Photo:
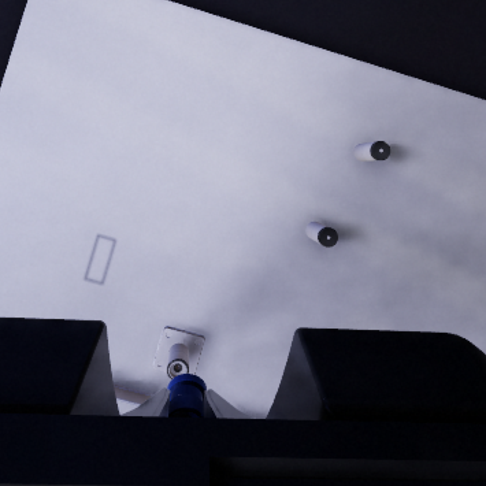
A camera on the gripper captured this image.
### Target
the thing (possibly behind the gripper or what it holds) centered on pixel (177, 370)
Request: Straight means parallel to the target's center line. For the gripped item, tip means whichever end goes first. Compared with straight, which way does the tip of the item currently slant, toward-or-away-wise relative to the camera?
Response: Toward the camera
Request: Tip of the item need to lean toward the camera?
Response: No
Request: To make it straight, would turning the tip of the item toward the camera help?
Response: No
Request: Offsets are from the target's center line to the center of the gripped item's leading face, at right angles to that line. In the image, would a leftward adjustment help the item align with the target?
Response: Yes
